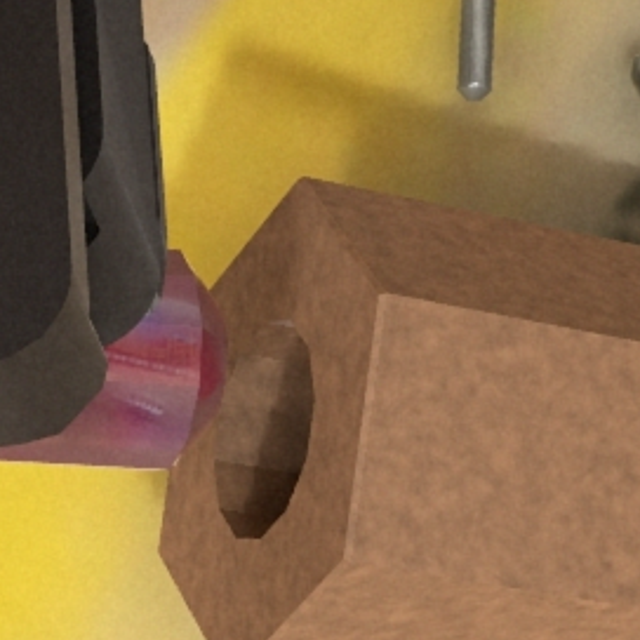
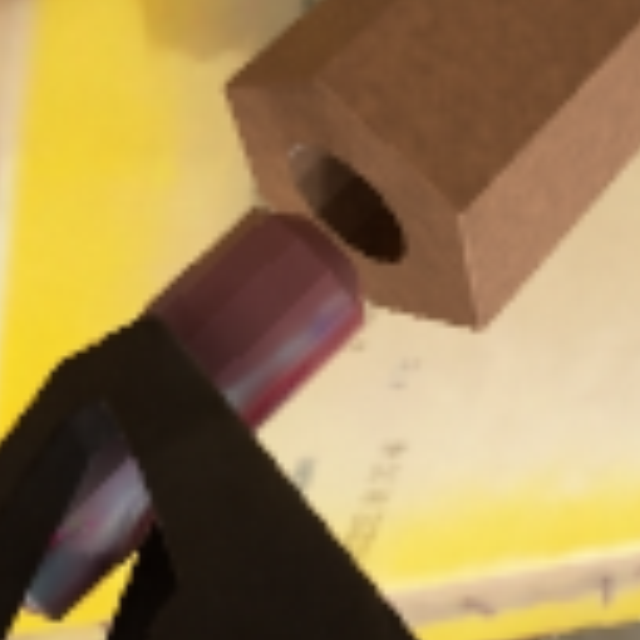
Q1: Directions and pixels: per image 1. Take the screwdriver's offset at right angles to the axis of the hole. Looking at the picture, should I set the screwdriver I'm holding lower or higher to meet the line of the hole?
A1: lower
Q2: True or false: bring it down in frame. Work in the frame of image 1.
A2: True
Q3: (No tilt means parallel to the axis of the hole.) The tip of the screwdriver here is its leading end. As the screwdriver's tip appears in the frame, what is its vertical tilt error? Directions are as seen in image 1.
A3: Tip tilted up
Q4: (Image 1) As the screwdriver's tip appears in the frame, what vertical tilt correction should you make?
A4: Tip tilted down
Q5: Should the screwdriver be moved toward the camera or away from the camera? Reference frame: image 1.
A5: away from the camera
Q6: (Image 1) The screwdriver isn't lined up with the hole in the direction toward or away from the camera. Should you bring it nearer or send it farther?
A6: Farther
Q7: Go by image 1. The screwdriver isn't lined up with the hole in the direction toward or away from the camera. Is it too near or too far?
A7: Too near
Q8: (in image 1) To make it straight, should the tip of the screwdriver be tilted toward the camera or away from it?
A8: The tip should be tilted 5.5° away from the camera.
